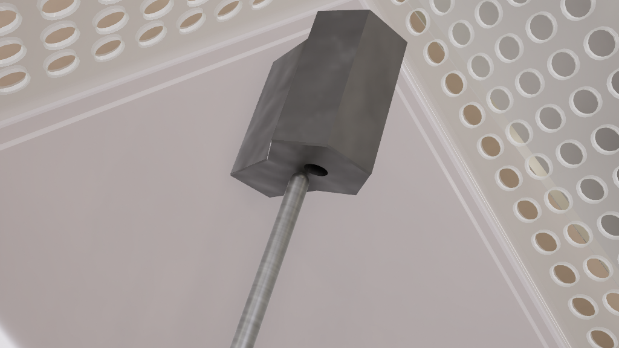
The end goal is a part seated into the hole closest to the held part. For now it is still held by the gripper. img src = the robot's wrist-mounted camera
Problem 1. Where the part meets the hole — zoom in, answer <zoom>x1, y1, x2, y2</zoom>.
<zoom>230, 140, 390, 300</zoom>
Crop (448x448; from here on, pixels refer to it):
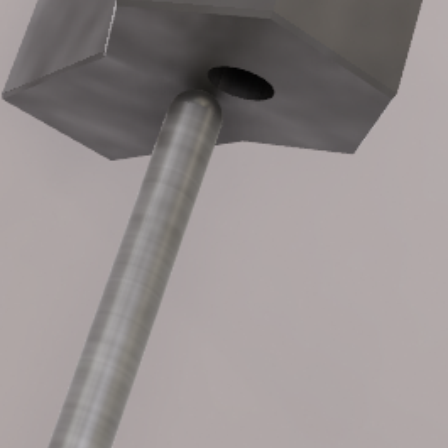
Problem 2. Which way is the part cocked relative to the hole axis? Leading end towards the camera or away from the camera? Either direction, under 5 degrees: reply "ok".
ok
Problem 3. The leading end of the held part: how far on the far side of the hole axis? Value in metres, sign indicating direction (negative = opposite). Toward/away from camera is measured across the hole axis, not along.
0.0043
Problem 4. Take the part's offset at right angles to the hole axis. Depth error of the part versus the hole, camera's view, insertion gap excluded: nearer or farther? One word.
farther
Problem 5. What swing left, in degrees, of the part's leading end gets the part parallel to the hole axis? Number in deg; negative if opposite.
1.0
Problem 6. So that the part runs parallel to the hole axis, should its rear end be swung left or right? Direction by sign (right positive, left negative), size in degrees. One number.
1.0
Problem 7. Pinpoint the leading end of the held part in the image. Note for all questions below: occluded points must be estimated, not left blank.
[203, 93]
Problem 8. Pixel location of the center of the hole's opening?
[240, 83]
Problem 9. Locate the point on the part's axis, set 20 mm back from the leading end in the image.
[131, 298]
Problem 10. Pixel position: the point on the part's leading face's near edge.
[206, 83]
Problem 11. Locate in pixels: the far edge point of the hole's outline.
[236, 96]
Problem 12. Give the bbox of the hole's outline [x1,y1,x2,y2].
[207, 66, 274, 100]
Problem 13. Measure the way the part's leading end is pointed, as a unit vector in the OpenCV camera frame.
[0.30, -0.87, 0.40]
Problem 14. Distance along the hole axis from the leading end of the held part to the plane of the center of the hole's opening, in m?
0.0001 m
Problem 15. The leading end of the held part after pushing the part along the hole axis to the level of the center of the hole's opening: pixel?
[203, 92]
